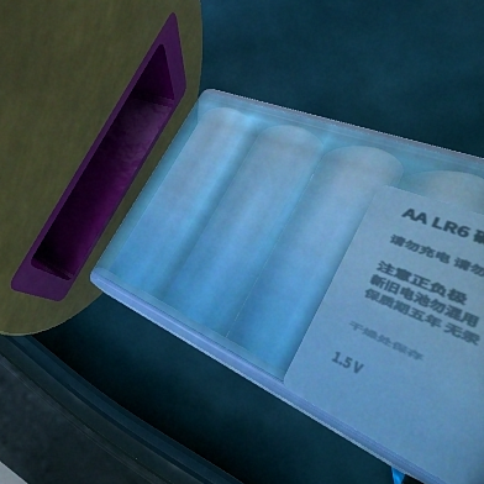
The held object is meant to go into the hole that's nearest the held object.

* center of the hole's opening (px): (111, 172)
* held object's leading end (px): (150, 191)
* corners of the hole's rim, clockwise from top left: (162, 38), (175, 102), (70, 281), (27, 264)
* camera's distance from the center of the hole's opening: 8.2 cm
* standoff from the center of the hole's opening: 10 mm
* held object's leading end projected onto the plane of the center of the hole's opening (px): (117, 178)
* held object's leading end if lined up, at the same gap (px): (145, 186)

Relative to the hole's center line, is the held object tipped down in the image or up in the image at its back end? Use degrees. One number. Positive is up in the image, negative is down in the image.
-1

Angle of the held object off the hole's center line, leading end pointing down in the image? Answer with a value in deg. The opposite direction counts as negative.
-1

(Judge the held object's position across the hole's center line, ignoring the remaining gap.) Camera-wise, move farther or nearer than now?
Nearer

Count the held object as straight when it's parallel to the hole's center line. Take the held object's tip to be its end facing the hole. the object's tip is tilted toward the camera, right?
yes

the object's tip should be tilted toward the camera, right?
no

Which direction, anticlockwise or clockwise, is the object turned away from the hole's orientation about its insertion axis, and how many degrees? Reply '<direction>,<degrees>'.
clockwise,5

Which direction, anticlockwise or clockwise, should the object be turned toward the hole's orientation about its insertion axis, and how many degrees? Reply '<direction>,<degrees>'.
anticlockwise,5

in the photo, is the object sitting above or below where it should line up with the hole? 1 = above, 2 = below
2

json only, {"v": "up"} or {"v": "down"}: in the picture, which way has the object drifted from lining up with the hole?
{"v": "down"}
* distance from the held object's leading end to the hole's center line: 4 mm
